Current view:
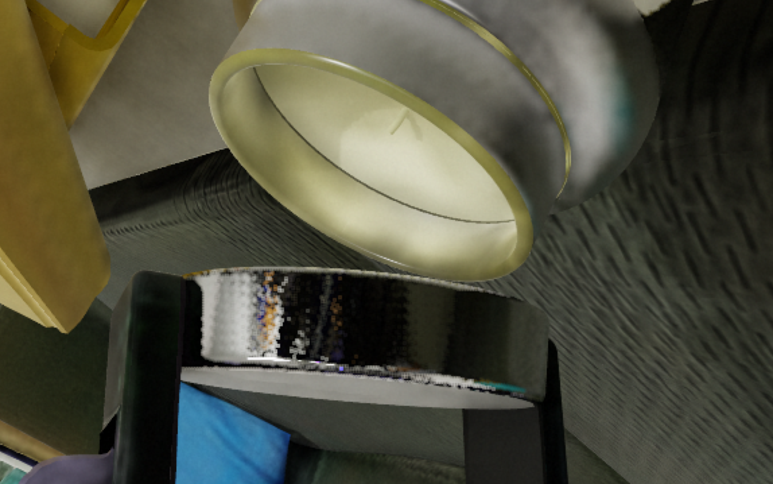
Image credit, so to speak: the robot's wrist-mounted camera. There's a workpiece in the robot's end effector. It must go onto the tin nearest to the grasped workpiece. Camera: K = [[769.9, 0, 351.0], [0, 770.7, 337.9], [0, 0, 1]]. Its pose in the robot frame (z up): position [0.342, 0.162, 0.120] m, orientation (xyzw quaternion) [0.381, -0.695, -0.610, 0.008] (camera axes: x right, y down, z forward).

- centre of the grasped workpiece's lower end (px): [355, 311]
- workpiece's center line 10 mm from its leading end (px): [350, 370]
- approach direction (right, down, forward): [0.45, -0.85, 0.26]
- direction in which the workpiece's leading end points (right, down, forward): [0.08, -0.99, 0.13]
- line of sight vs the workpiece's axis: 80°
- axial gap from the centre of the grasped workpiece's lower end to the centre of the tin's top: 19.4 mm
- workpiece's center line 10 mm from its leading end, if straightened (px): [328, 362]
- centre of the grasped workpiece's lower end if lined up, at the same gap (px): [310, 280]
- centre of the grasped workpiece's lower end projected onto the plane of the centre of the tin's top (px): [405, 218]

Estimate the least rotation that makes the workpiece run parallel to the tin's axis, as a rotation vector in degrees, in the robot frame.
[-6, 23, 0]

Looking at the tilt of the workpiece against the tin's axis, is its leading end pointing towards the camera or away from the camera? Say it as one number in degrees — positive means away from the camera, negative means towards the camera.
-5

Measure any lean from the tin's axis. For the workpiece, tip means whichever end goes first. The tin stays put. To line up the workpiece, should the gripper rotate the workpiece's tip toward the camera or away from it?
Rotate the tip 5° away from the camera.

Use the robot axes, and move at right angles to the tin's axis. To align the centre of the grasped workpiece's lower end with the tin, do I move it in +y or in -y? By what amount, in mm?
1.5 mm +y

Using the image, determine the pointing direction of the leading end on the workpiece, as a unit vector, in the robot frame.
[0.39, 0.10, -0.91]

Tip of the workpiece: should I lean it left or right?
Right.

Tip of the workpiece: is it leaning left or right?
Left.

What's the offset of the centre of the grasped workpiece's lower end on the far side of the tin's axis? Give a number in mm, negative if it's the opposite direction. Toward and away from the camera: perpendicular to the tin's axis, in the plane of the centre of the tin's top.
2.9

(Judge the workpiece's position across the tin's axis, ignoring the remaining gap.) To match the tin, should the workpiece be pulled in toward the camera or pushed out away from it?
Pulled in

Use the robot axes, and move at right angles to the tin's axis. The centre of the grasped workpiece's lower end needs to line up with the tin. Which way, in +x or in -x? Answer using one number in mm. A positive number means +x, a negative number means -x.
9.5
